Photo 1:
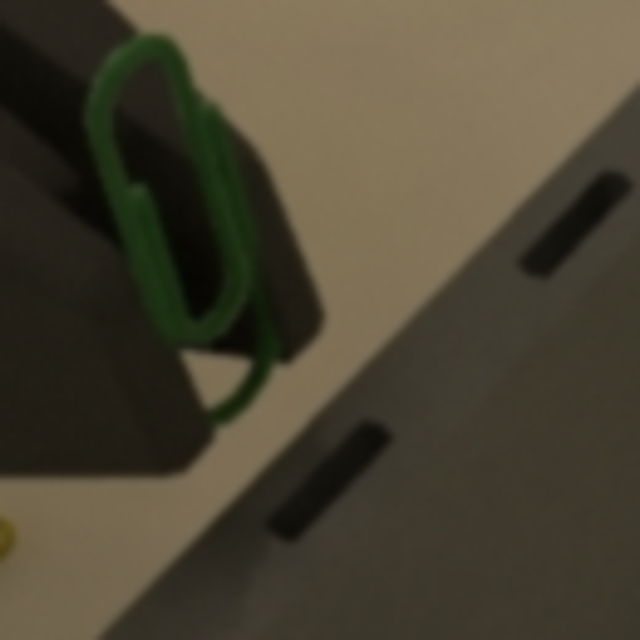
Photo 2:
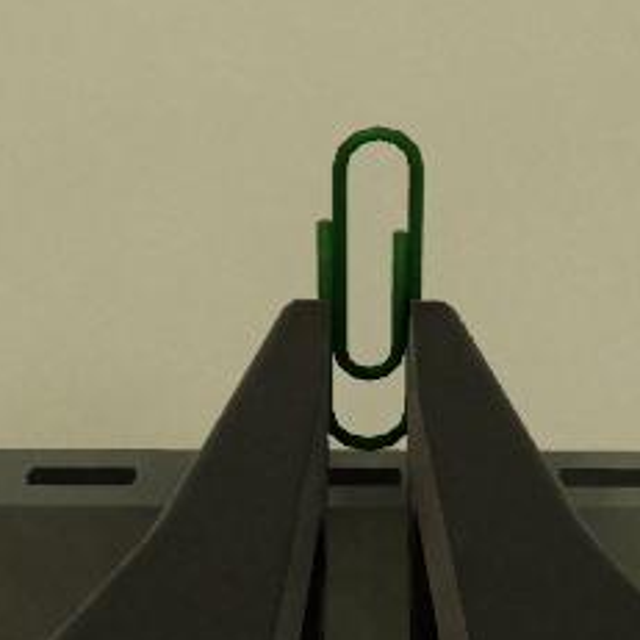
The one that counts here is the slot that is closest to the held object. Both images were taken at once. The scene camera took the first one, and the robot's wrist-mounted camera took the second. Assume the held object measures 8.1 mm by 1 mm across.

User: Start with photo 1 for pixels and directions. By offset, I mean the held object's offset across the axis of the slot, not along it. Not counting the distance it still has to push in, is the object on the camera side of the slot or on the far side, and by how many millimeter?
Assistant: On the far side, 2.1 mm.
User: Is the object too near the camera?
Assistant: No
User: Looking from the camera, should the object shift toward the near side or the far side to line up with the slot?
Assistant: Near side
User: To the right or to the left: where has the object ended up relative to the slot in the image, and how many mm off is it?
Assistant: To the left, 3.7 mm
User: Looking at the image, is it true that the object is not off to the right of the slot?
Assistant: Yes
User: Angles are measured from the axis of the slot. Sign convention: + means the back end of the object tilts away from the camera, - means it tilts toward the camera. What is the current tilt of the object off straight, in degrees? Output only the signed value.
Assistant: +2
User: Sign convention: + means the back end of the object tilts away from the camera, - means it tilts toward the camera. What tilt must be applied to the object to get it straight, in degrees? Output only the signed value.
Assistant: -2
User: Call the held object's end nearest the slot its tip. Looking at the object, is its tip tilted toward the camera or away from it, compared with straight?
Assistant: toward
